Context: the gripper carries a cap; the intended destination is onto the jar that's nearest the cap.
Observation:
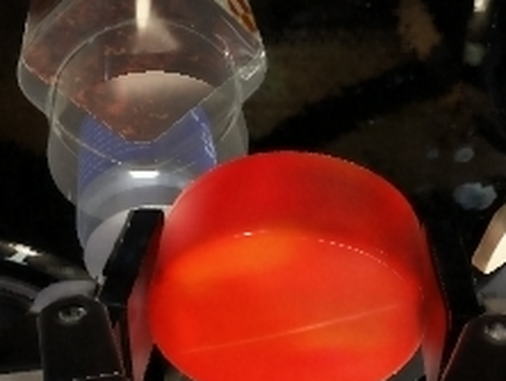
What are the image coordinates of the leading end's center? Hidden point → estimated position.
(291, 251)

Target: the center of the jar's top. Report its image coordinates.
(148, 156)

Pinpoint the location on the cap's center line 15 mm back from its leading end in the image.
(288, 303)

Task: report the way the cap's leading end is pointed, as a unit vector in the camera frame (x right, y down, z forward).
[0.06, -0.60, 0.80]

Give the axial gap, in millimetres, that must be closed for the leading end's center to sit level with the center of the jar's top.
36.6 mm

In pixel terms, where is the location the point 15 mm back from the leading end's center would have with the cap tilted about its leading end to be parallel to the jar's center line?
(306, 306)

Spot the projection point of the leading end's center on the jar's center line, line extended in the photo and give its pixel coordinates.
(160, 268)

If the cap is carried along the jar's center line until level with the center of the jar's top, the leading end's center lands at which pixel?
(261, 143)

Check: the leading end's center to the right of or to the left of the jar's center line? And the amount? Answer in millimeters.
28.4 mm right

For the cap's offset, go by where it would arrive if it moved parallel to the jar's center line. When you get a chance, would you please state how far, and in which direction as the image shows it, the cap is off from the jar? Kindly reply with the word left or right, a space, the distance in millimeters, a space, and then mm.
right 28.4 mm

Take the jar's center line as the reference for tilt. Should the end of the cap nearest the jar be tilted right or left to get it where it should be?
left

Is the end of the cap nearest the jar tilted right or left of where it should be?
right

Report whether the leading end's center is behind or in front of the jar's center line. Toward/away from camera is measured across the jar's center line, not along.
behind

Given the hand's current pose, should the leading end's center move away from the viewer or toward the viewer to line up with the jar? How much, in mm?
2.8 mm toward

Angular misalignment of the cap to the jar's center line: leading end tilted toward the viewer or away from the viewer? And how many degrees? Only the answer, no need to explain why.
6° away

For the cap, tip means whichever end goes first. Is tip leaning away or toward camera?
away

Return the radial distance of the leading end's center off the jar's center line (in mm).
28.5
